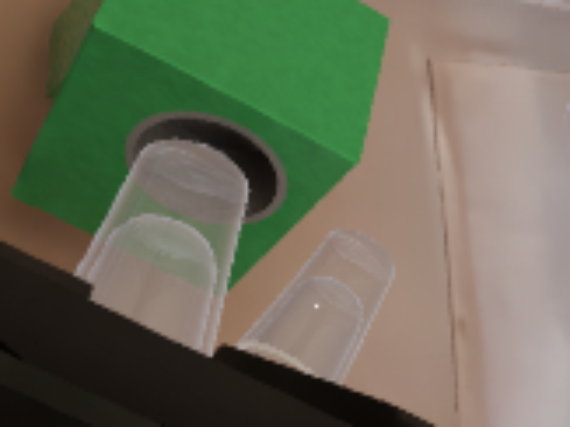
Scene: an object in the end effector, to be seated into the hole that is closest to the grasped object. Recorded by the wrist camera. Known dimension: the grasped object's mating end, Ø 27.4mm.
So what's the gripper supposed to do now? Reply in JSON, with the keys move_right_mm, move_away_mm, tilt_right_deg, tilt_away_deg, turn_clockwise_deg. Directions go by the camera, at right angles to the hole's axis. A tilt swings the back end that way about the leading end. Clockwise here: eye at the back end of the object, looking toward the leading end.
{"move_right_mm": 1.9, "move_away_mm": 0.5, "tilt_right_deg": 0, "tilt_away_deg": -4, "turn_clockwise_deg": 0}
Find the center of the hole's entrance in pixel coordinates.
[204, 171]
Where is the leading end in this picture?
[194, 174]
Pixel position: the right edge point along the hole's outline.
[275, 197]
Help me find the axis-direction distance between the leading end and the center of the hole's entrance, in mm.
2
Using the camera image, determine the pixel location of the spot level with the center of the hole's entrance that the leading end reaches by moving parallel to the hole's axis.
[196, 166]
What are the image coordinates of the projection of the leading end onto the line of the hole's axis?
[202, 179]
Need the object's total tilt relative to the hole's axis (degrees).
4
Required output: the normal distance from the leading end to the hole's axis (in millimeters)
2
